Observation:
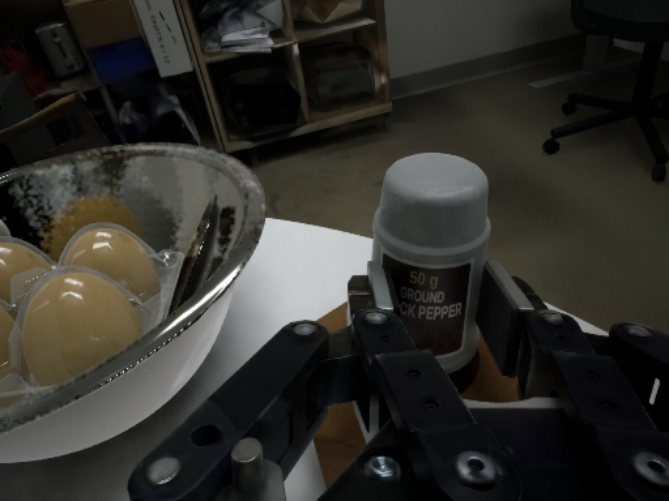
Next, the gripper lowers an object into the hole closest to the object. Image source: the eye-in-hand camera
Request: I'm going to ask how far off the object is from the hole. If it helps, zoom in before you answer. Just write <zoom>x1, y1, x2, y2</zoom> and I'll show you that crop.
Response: <zoom>280, 90, 630, 440</zoom>
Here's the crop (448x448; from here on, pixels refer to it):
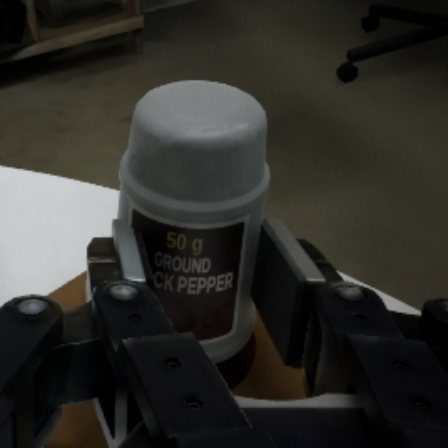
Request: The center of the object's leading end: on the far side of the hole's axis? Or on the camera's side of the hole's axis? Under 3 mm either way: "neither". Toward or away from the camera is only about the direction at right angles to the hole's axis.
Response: far side
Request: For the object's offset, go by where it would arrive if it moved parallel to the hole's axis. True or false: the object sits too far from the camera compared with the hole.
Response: True
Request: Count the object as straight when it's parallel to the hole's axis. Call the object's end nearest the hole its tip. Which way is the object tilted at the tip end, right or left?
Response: Left
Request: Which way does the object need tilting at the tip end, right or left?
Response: Right
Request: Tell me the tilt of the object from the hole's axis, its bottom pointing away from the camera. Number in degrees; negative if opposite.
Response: -1
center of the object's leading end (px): x=178, y=311
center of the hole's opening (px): x=177, y=339
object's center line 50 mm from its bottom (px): x=193, y=172
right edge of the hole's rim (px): x=255, y=339
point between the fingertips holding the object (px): x=188, y=255
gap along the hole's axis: 4.9 mm
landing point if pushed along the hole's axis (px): x=179, y=322
